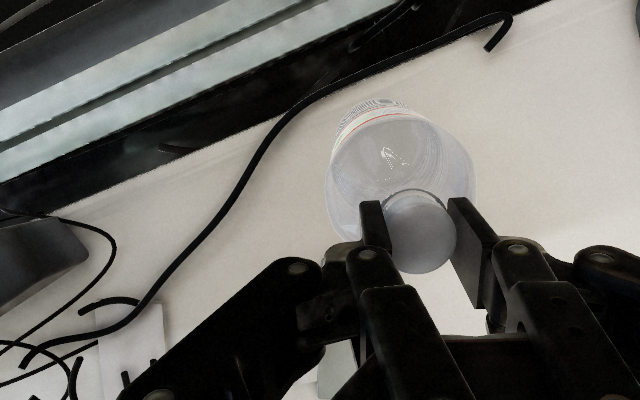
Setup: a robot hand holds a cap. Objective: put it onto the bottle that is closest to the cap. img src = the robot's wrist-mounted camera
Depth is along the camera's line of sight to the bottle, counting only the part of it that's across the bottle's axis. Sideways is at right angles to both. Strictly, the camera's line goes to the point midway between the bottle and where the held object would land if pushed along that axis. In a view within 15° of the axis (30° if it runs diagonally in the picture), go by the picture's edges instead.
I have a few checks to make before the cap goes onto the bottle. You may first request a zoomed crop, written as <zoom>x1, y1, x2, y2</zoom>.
<zoom>360, 150, 480, 270</zoom>
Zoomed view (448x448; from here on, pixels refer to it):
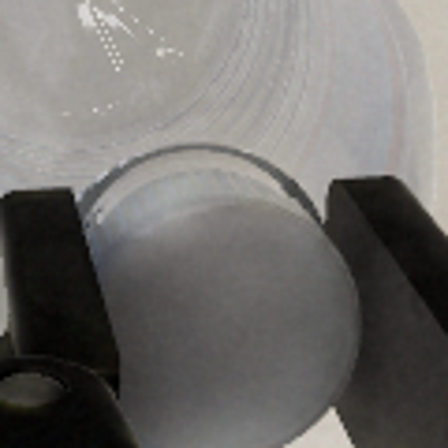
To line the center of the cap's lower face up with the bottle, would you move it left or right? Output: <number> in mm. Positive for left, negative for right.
-0.8
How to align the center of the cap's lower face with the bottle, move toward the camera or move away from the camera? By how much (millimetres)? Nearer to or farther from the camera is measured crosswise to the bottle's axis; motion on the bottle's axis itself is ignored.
Toward, 1.9 mm
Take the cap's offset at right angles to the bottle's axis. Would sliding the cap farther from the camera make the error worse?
Yes
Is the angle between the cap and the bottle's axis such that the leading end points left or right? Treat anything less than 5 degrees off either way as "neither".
neither
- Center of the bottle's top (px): [184, 246]
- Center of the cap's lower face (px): [188, 277]
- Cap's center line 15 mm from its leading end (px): [216, 331]
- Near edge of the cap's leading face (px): [138, 151]
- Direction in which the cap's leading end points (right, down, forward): [0.01, -0.28, 0.96]
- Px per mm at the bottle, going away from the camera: 9.6
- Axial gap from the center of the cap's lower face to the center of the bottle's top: 3.7 mm
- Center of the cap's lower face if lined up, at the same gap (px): [189, 257]
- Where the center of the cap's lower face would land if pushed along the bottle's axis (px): [184, 265]
